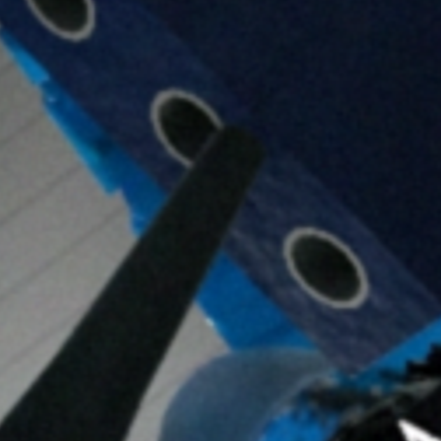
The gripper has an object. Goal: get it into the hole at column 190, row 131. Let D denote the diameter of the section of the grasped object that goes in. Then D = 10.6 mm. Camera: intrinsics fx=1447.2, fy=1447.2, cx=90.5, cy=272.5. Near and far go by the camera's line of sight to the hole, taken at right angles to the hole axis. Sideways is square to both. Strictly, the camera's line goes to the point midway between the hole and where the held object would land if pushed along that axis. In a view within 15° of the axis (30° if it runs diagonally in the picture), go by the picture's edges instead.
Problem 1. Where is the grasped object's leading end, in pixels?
x=237, y=148

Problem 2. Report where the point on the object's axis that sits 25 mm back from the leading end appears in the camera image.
x=159, y=277

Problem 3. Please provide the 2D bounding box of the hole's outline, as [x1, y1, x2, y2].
[158, 96, 223, 166]

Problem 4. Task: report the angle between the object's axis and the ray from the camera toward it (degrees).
45

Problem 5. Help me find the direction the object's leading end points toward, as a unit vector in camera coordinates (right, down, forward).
[0.43, -0.66, 0.61]

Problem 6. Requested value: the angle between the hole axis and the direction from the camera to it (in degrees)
54

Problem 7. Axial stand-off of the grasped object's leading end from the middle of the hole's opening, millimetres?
4 mm

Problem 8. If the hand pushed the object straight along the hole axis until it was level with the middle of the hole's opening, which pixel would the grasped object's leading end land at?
x=254, y=133

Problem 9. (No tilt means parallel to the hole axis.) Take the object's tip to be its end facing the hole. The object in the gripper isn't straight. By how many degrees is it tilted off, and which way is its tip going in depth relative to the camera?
9°, tip away from the camera

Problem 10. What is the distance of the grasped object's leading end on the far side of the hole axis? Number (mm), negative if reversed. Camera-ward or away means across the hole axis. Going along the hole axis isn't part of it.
-10

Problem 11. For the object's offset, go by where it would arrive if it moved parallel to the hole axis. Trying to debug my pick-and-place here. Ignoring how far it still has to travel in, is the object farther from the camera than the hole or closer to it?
Closer

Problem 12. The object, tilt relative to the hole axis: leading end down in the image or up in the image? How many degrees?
11° up

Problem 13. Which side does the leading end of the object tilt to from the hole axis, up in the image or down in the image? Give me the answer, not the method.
up

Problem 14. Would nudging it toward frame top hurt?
No
